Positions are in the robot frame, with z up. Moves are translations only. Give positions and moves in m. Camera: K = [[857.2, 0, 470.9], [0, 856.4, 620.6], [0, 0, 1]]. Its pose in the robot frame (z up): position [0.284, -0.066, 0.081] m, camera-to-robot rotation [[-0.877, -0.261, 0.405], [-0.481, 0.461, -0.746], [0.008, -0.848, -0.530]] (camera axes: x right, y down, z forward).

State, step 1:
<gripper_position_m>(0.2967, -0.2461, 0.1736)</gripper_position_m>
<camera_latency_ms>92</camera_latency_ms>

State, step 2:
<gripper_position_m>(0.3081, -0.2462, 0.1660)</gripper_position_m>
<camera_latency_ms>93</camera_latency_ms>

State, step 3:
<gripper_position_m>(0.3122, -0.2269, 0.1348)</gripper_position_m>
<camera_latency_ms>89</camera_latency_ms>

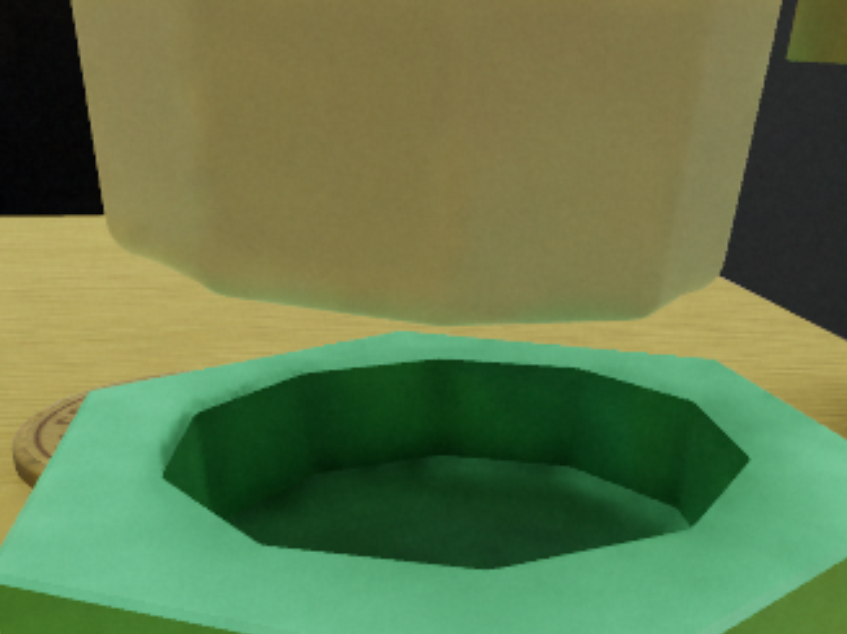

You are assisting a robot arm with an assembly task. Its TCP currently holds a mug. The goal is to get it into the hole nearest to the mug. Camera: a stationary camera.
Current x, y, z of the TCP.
(0.3122, -0.2269, 0.1348)

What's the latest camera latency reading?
89 ms

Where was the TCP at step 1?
(0.2967, -0.2461, 0.1736)

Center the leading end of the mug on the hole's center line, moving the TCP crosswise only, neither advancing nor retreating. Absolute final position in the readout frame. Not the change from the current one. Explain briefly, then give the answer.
Now at (0.3122, -0.2269, 0.1348)
Move by (-0.0066, 0.0014, 0.0000)
x: 0.3122 - 0.0066 = 0.3056
y: -0.2269 + 0.0014 = -0.2255
z: 0.1348 + 0.0000 = 0.1348
=> (0.3056, -0.2255, 0.1348)

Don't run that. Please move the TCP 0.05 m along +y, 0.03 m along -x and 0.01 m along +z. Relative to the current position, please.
(-0.0300, 0.0500, 0.0100)
